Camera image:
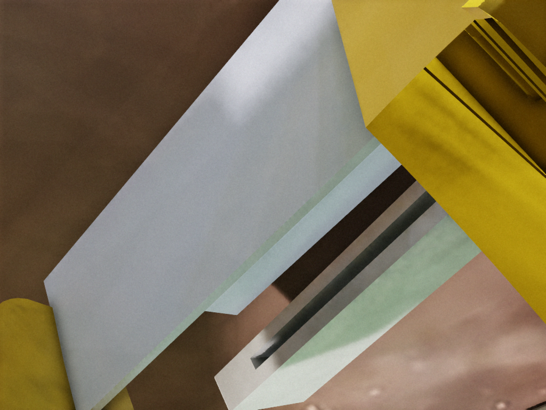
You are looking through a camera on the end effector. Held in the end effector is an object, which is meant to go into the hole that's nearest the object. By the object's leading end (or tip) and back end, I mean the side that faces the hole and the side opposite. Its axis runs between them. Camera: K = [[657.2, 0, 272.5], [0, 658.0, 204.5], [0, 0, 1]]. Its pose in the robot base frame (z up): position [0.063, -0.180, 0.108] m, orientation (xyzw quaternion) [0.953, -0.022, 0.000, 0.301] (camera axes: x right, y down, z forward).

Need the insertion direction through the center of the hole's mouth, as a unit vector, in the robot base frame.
[0.66, -0.54, -0.53]
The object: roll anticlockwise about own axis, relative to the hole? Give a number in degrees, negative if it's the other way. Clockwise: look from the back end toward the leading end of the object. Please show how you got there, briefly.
Across its leading end, its midline runs from [235, 311] to [483, 83]
Matched to the hole, that would run from [236, 314] to [480, 80]
So it's rolled about 1° clockwise
=> -1
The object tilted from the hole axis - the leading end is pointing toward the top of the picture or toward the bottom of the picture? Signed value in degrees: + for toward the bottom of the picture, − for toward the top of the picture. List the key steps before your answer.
Leading end at [345, 210]
30 mm back along its center line: [204, 169]
If it were straight, that would be at [200, 185]
The difference has a component of 16.5 px toward the top of the picture
At about 8.08 px/mm, that's 16.5 / 8.08 = 2.0 mm
Its back end leans asin(2.0 / 30) = 4° that way, so its leading end points toward the bottom of the picture
=> 4
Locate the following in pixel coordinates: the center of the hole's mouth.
[356, 266]
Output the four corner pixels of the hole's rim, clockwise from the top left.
[250, 358], [484, 134], [495, 146], [255, 369]
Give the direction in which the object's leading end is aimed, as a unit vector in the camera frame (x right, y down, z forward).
[0.66, 0.18, 0.73]
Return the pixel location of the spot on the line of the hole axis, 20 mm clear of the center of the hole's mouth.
[273, 260]
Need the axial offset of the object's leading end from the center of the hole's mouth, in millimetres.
4.6
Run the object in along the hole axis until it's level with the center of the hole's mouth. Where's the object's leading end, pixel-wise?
[361, 213]
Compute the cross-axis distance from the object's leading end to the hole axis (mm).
8.5
